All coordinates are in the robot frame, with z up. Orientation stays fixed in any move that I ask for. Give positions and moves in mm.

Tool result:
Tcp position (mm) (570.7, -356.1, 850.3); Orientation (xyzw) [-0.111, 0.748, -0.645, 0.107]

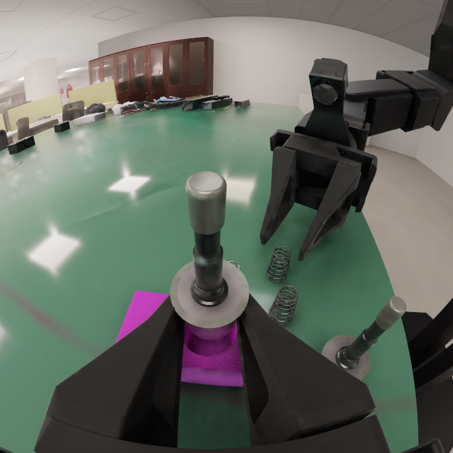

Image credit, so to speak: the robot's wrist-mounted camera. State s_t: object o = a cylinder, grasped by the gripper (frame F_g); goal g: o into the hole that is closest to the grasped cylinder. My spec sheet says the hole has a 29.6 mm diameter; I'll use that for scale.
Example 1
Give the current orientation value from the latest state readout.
[-0.111, 0.748, -0.645, 0.107]
